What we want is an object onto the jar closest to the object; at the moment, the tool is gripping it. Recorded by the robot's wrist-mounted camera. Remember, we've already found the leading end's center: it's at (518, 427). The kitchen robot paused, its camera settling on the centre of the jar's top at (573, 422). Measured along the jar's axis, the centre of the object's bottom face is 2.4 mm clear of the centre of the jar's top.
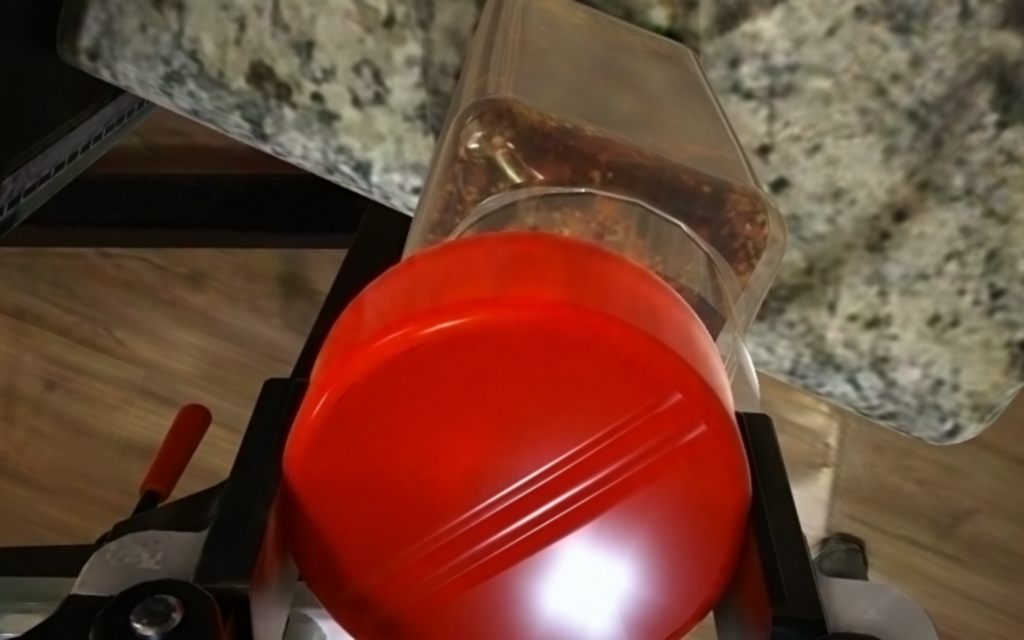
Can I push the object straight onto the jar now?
Not yet. Swing the object's rear end 3° away from the viewer, pivoting on its leading end. Shift the object 7.5 mm to the right. Then slide it straight on.
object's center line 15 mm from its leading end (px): (515, 488)
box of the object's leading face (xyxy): [309, 229, 730, 596]
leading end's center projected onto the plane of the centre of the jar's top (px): (519, 417)
